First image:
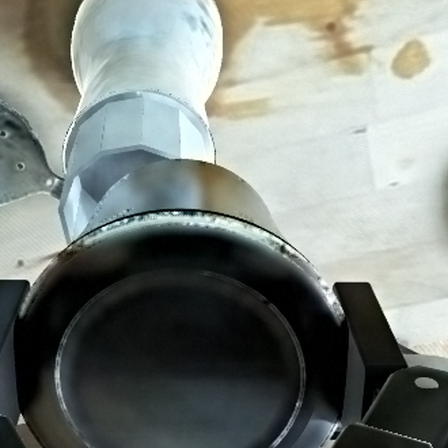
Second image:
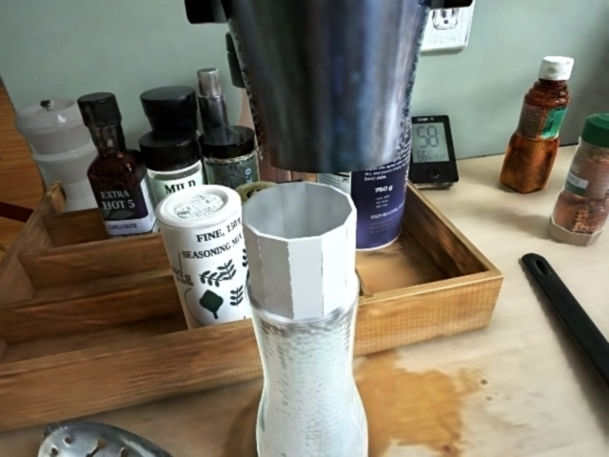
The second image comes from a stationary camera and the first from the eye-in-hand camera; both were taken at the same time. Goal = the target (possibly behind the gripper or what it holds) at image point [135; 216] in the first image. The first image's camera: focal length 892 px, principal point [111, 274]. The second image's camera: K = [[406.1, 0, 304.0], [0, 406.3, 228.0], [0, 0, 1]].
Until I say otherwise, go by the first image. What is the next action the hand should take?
Swing the held object's tail end 6° to the far side, pivoting on its leading end. Shift the held object 12.0 mm left and 1.8 mm to the far side. Then guide it straight on.
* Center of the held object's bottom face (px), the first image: [180, 249]
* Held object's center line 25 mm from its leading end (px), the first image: [180, 294]
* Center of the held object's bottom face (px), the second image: [331, 149]
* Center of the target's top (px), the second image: [297, 207]
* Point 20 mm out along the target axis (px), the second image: [294, 156]
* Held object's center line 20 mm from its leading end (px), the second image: [329, 86]
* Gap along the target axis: 21.4 mm
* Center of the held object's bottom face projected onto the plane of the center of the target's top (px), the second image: [331, 205]
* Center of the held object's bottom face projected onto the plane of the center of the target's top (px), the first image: [179, 210]
